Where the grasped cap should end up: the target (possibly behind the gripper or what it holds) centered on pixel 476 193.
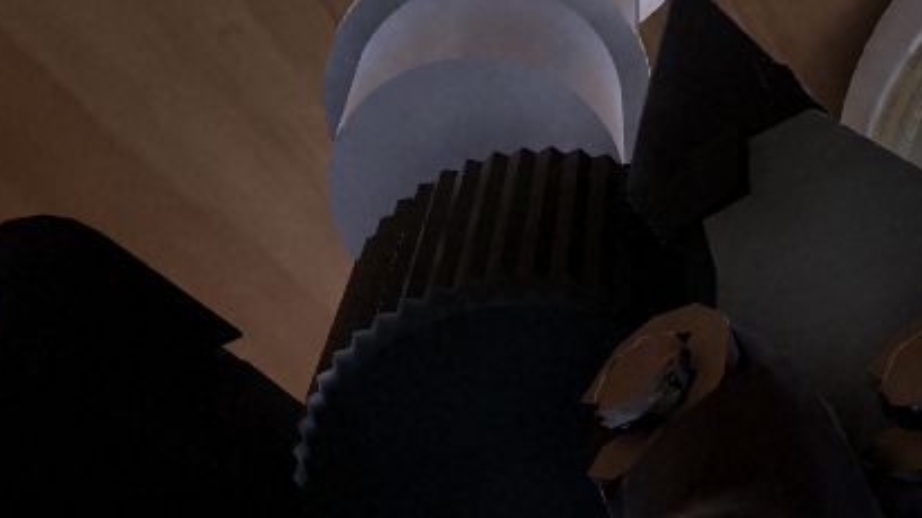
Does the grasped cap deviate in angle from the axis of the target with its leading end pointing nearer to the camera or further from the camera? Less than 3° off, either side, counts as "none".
none
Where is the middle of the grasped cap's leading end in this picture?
(552, 334)
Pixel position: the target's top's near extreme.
(485, 56)
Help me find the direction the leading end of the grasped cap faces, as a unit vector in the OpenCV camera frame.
[0.03, -0.40, 0.91]
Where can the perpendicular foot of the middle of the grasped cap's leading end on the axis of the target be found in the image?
(459, 329)
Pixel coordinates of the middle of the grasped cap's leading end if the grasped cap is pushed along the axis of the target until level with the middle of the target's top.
(556, 198)
